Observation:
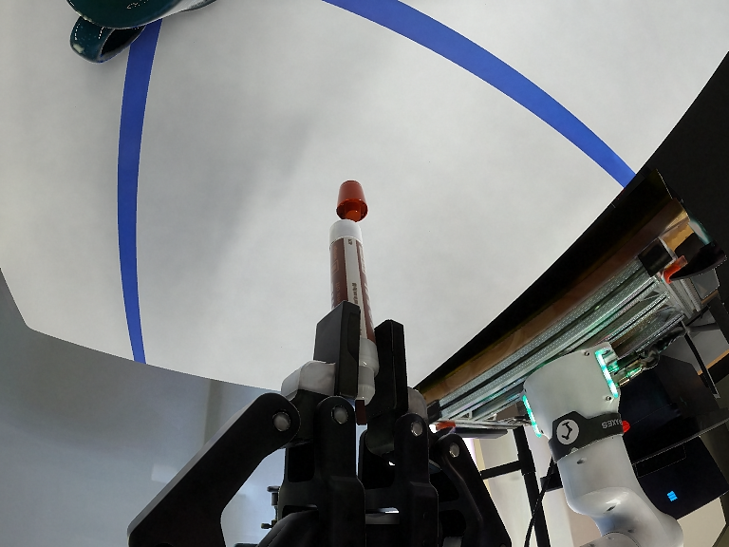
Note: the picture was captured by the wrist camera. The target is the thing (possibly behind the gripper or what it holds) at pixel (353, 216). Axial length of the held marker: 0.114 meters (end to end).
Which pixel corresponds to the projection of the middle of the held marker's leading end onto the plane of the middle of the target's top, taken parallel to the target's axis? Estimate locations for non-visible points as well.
(344, 217)
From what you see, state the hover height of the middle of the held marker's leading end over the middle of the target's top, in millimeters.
12.9 mm
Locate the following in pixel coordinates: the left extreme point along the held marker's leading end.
(329, 233)
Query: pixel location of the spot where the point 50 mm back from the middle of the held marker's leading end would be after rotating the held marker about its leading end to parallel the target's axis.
(349, 303)
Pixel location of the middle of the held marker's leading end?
(344, 232)
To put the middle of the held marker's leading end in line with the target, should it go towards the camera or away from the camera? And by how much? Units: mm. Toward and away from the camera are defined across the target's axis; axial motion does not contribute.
Towards, 0.4 mm
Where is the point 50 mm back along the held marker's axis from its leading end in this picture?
(350, 295)
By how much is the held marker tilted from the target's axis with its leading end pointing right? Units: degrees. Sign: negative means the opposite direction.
-0.7
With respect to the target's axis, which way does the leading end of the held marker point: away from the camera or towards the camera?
Away
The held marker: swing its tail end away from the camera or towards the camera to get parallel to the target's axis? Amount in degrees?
Away, 6.3 degrees
